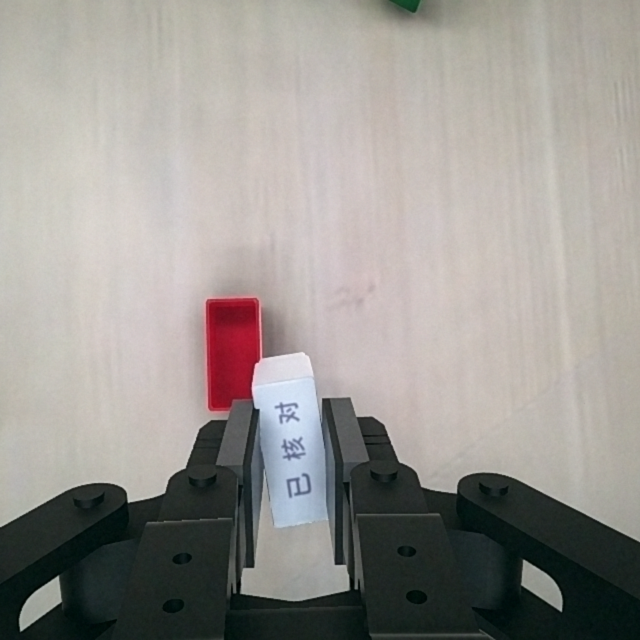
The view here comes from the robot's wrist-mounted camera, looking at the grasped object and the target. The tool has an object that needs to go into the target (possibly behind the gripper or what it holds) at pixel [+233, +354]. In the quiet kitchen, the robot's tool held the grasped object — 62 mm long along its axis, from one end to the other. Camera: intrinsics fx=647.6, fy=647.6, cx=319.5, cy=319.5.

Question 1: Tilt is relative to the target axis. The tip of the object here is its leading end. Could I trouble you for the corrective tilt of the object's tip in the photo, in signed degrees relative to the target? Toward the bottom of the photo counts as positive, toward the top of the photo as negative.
+5°
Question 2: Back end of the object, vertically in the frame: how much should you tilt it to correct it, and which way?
5°, up
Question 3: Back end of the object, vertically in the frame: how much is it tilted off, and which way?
5°, down
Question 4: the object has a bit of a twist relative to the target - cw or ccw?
ccw
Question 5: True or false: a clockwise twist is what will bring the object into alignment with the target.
True
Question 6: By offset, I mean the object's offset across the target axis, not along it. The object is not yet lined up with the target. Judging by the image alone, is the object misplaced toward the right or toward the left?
Toward the right
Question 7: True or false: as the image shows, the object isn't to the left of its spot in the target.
True
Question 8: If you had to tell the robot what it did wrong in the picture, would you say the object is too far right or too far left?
I'd say it's too far right.
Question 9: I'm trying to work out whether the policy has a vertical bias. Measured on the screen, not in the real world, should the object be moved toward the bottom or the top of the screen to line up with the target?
Top
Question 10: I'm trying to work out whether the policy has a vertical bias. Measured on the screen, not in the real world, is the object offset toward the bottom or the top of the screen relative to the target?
Bottom
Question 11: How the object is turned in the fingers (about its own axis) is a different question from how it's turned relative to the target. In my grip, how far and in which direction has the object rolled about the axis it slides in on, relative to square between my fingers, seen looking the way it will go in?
8° counterclockwise
